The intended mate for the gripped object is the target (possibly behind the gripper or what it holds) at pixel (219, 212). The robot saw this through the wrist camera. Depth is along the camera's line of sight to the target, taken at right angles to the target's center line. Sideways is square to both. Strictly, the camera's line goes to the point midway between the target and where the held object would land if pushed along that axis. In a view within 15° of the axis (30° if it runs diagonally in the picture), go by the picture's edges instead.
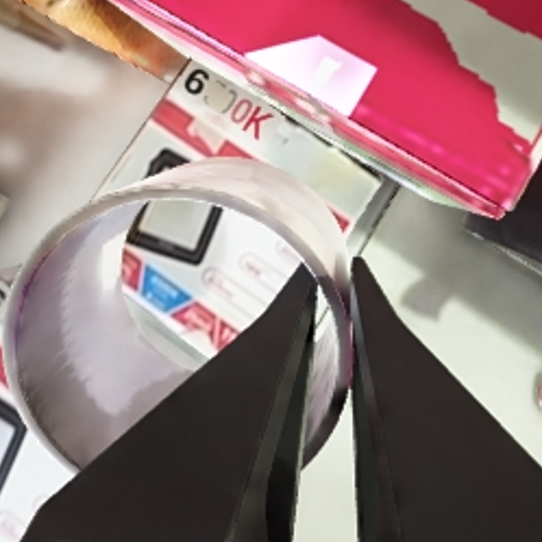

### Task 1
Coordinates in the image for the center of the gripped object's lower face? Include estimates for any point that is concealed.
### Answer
(230, 275)

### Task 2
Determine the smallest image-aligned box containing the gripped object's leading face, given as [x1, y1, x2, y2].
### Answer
[112, 157, 349, 386]

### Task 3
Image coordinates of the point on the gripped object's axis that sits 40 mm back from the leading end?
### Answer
(182, 348)

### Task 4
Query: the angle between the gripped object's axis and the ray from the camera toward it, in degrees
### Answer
28°

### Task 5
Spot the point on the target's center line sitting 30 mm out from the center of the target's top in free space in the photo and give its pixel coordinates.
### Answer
(192, 217)

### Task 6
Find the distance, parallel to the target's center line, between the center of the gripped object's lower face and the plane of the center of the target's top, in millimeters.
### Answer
Unclear from this far: about 30 to 50 mm. A closer look would help.

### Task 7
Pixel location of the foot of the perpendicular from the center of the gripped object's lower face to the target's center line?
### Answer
(177, 220)

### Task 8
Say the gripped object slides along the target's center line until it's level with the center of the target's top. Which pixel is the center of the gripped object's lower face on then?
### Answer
(260, 254)

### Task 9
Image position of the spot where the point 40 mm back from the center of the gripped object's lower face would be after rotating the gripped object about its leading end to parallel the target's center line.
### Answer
(179, 311)

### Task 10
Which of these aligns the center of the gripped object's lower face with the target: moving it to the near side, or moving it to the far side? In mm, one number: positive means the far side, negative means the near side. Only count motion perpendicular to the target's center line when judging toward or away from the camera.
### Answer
11
